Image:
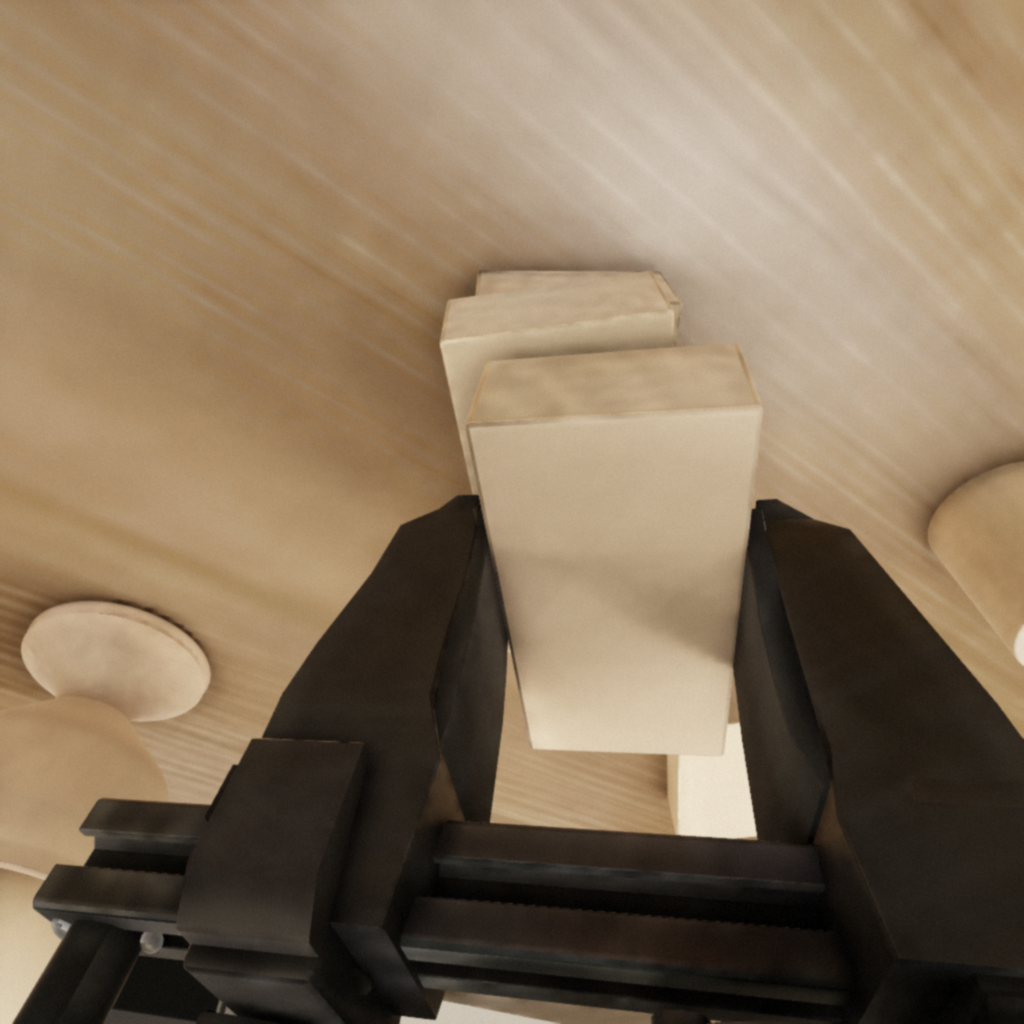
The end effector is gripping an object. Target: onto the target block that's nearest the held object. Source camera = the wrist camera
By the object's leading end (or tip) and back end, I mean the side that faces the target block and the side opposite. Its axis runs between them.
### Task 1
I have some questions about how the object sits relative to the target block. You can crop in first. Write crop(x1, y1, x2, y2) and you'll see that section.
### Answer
crop(360, 140, 960, 740)
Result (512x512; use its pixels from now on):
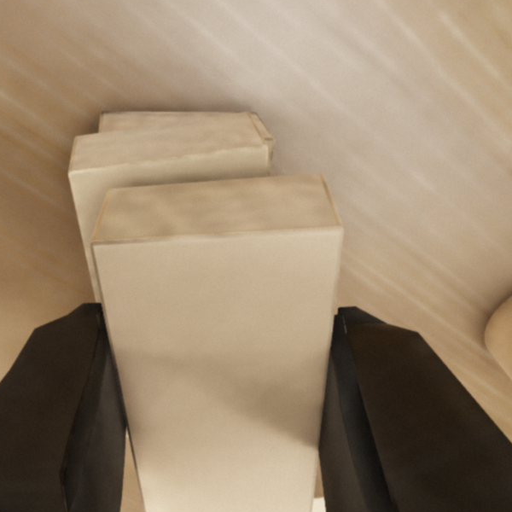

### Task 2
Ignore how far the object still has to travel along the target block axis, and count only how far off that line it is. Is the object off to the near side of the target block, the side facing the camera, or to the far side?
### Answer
far

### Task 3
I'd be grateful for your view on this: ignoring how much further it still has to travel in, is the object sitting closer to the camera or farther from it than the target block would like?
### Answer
farther

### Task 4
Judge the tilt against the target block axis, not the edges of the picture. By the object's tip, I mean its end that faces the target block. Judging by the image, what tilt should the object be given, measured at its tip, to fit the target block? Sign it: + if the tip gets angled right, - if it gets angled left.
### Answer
-8.0°

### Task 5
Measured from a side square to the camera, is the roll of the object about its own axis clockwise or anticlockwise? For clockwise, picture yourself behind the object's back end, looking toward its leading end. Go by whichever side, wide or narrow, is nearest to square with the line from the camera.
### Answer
Anticlockwise
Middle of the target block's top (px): (183, 320)
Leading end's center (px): (219, 345)
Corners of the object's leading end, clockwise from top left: (106, 187), (324, 171), (301, 458), (152, 456)
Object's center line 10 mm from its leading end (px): (219, 386)
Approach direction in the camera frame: [-0.02, -0.62, 0.79]
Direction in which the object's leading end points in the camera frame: [0.12, -0.61, 0.78]
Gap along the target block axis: 5.5 mm
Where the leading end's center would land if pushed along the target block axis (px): (215, 324)
